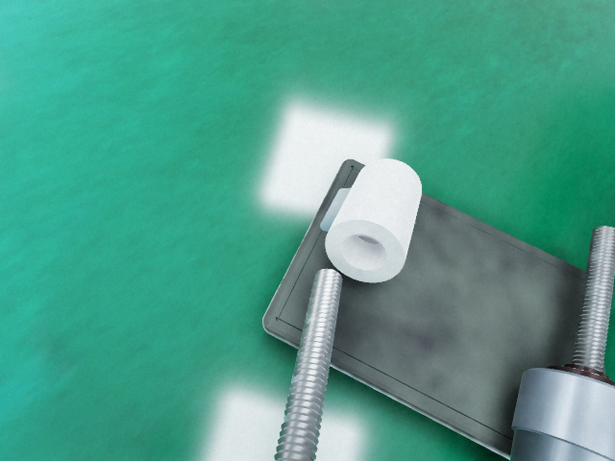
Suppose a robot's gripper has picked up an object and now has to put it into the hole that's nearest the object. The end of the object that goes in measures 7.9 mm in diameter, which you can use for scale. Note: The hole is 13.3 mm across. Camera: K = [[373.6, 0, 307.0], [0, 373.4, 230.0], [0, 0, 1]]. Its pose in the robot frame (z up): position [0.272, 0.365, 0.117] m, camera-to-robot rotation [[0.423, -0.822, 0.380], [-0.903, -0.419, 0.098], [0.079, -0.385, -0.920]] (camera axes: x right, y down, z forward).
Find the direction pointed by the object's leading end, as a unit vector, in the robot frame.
[0.88, 0.18, -0.44]

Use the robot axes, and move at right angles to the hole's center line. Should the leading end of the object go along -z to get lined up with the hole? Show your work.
Move right ≈ 6.3 mm, along [0.02, -1.00, 0.04]
Move to the far side ≈ -6.6 mm, along [-0.43, -0.05, -0.90]
z: 6.3 × 0.04 + -6.6 × -0.9 = 6.2 mm
=> No

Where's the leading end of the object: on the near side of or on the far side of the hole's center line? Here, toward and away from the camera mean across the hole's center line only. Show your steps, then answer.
Leading end at (328, 278), hole at (363, 252)
Gap along the axis ≈ 8.7 mm
Pushed straight in, it lands at (337, 259)
Its miss has a component of 16.2 px to the far side
Scale that way ≈ 2.46 px/mm
Offset = 16.2 / 2.46 = 6.6 mm
=> Far side

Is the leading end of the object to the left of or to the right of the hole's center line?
Left

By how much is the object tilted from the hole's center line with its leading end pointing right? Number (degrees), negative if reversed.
-10

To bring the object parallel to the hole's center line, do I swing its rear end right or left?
Left

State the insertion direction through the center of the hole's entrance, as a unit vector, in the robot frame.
[0.90, 0.00, -0.43]
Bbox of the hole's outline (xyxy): [341, 234, 386, 270]
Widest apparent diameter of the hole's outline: 47 px
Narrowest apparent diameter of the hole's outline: 34 px
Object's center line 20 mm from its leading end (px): (317, 338)
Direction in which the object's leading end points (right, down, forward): [0.18, -0.63, 0.75]
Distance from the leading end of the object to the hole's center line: 9.1 mm
